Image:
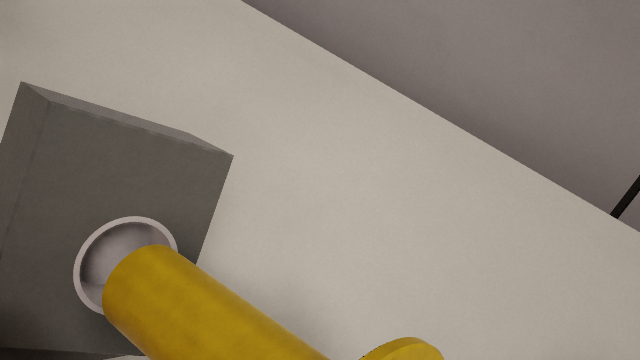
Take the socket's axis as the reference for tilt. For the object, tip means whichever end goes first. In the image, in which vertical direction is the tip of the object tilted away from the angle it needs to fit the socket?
Up

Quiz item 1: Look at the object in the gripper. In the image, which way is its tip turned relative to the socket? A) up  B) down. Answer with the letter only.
A

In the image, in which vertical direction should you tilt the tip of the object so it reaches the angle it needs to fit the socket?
Down

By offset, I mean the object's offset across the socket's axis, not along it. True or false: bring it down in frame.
False

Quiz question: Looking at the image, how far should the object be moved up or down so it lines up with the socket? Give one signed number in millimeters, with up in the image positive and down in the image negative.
+1.0 mm

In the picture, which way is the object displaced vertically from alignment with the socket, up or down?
Down

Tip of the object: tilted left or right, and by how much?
Left by 10.9°
